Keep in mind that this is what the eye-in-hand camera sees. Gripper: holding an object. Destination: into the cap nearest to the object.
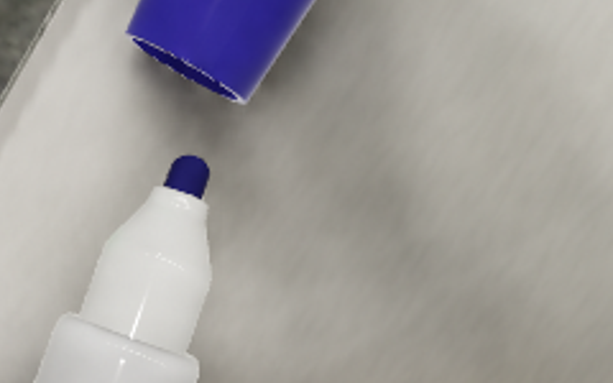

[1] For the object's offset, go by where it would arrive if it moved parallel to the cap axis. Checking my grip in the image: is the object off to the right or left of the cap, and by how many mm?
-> Right, 5.8 mm
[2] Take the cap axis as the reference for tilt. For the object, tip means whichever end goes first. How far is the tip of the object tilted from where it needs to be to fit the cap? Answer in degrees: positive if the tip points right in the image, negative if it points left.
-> -9°
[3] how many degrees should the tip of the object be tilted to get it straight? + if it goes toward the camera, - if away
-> +13°
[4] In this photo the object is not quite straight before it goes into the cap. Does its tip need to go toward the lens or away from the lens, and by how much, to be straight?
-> Toward the lens, 13°
